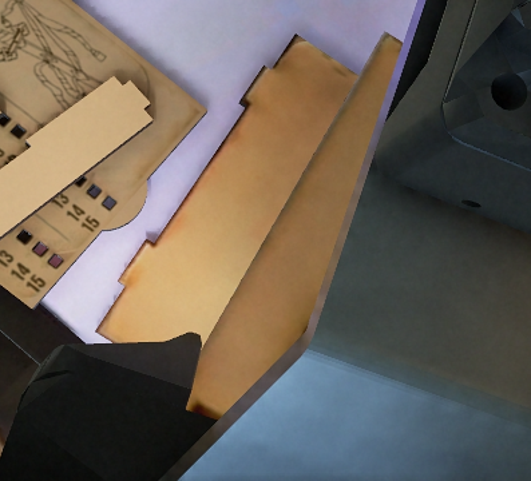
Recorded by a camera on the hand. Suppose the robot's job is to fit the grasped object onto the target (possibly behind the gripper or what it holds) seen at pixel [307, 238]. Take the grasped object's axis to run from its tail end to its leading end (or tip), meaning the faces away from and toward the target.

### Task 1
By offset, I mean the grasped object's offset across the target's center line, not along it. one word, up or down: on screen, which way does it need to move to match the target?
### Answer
up

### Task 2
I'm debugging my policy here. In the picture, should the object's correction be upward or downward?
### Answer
Upward

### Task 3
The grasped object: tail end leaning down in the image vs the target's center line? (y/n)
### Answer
No

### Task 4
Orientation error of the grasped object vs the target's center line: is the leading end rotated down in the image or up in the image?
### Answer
Down

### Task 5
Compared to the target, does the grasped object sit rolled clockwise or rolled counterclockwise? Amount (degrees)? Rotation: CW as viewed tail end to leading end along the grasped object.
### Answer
1° counterclockwise
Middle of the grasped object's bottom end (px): (319, 229)
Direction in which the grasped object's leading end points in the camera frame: [-0.23, 0.28, 0.93]
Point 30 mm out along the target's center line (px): (331, 217)
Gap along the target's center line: 34.3 mm
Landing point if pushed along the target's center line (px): (292, 251)
